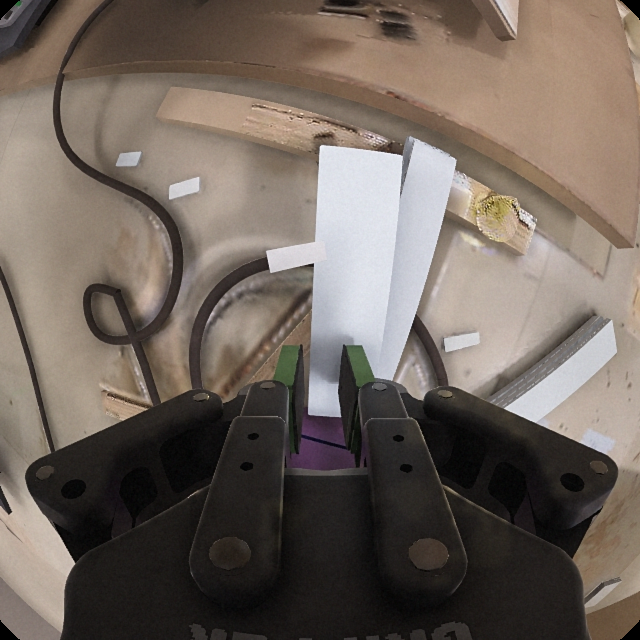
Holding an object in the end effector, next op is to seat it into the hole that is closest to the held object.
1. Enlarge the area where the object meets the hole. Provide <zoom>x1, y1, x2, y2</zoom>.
<zoom>160, 130, 550, 520</zoom>
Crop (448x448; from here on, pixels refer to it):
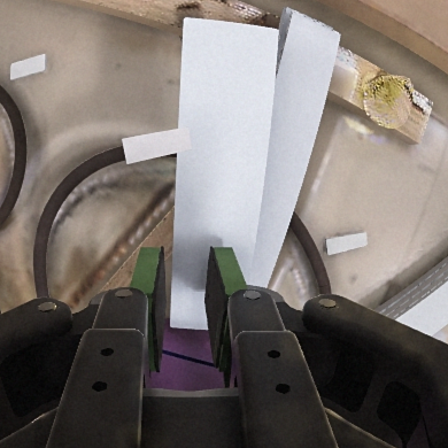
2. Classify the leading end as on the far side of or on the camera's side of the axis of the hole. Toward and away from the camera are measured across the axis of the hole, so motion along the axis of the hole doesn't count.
Far side
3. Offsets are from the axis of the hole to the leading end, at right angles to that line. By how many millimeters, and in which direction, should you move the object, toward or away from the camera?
14.2 mm toward the camera
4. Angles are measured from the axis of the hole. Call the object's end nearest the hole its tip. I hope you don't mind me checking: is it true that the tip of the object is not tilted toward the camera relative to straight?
Yes
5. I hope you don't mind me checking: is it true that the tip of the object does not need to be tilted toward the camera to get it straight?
No
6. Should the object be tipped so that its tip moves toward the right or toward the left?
Its tip should move toward the left.
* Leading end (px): (205, 329)
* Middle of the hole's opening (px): (197, 360)
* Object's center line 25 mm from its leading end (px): (209, 279)
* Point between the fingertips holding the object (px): (186, 275)
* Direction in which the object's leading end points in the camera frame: [-0.05, 0.95, 0.31]
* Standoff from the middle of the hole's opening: 7.6 mm
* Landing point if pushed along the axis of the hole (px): (199, 343)
